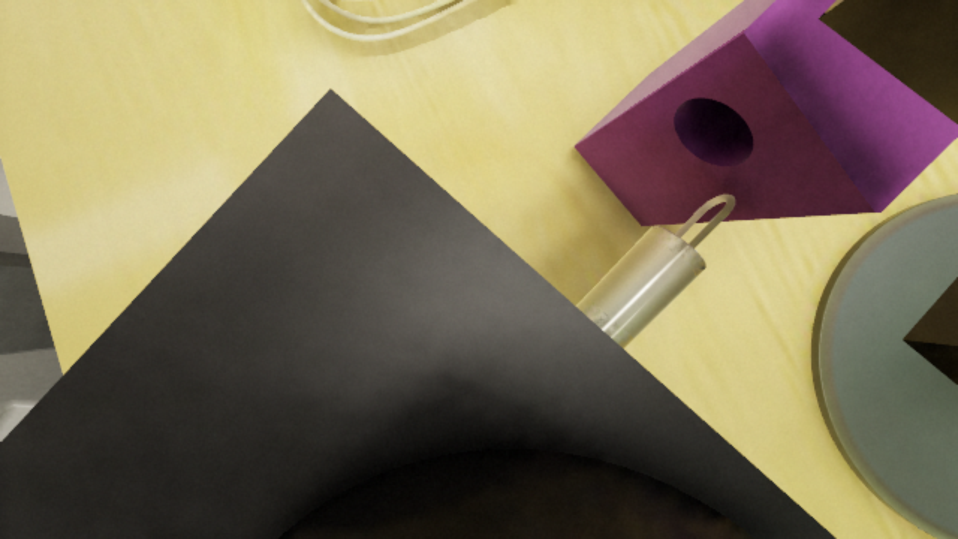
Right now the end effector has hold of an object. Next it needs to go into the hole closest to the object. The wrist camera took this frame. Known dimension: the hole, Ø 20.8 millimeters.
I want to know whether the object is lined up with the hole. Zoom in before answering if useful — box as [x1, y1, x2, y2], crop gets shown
[580, 100, 890, 410]
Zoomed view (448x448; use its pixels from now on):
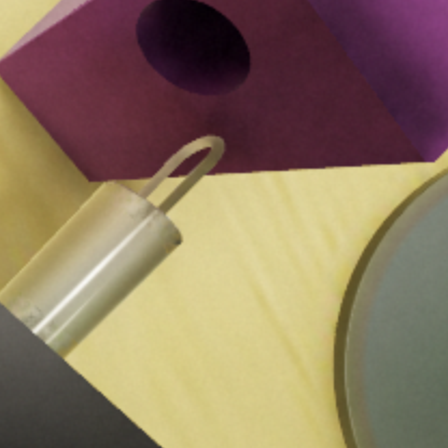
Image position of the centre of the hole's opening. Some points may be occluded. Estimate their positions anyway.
[189, 48]
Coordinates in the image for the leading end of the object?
[215, 137]
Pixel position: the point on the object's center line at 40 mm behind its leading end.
[64, 292]
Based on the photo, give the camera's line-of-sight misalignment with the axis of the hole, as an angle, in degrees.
54.1 degrees
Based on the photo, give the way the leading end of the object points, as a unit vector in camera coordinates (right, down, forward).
[0.66, -0.74, -0.14]
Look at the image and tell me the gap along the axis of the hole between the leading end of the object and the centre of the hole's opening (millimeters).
1.6 mm
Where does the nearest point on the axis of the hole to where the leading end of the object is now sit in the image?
[182, 55]
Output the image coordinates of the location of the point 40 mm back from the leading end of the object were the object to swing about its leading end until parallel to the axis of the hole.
[64, 284]
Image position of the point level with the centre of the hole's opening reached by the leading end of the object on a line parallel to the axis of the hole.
[221, 131]
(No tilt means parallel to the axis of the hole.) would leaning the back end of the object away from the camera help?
no
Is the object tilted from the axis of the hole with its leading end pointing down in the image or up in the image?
up
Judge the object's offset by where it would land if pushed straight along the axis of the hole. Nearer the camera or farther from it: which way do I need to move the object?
Nearer the camera.
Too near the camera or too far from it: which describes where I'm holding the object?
Too far from it.
